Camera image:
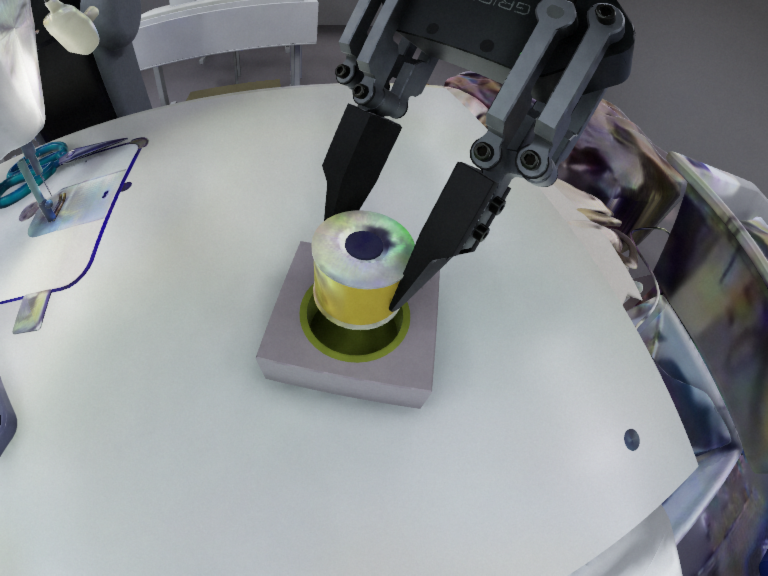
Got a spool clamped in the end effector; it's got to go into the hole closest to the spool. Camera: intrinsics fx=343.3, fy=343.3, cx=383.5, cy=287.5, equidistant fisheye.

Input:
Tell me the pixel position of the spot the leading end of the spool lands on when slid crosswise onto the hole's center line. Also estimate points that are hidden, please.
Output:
x=356, y=300

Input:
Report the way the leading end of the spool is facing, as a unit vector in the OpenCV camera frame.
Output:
[-0.14, 0.60, 0.79]

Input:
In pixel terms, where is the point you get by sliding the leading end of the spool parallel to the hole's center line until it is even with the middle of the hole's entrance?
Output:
x=357, y=303

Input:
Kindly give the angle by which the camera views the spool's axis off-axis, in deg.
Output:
37

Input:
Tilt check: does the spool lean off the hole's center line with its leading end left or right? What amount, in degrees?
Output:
1° left

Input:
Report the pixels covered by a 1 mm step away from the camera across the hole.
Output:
1.9

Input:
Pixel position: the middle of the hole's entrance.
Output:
x=355, y=311

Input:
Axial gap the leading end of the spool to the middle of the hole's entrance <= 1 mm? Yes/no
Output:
No

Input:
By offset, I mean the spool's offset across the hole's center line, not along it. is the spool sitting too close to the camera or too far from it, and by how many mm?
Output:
too far from the camera, 5 mm

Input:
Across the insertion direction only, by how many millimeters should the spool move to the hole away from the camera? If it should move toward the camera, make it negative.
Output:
-5 mm

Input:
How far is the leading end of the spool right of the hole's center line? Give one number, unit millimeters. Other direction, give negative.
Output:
1
